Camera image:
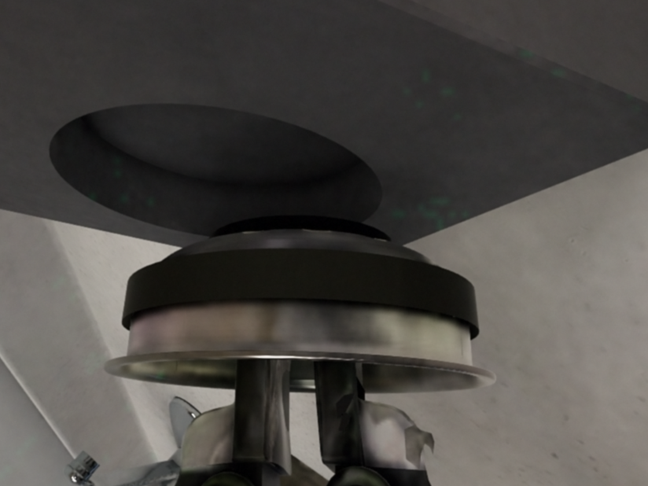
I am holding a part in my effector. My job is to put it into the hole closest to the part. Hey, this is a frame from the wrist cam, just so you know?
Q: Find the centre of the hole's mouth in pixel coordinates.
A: [218, 189]

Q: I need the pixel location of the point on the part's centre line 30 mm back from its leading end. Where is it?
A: [297, 378]

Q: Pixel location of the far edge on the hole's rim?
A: [221, 238]

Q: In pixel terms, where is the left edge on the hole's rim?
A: [55, 170]

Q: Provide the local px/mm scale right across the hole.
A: 4.1

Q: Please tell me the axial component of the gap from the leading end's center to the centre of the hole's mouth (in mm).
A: 14.0 mm

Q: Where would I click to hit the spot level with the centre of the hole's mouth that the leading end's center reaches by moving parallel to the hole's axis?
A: [305, 190]

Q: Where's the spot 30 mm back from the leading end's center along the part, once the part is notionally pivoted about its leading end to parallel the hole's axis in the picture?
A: [287, 377]

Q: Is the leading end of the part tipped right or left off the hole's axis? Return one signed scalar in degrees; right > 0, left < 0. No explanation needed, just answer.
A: -3.8

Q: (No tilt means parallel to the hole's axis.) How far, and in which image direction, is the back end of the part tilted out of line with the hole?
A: 3.8° to the right

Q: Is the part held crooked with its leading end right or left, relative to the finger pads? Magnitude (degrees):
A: Right, 3.5°

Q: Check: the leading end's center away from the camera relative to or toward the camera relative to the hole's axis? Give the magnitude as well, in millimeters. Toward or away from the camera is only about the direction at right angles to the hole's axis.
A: Toward, 5.8 mm

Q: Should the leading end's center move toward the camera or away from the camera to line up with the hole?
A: Away
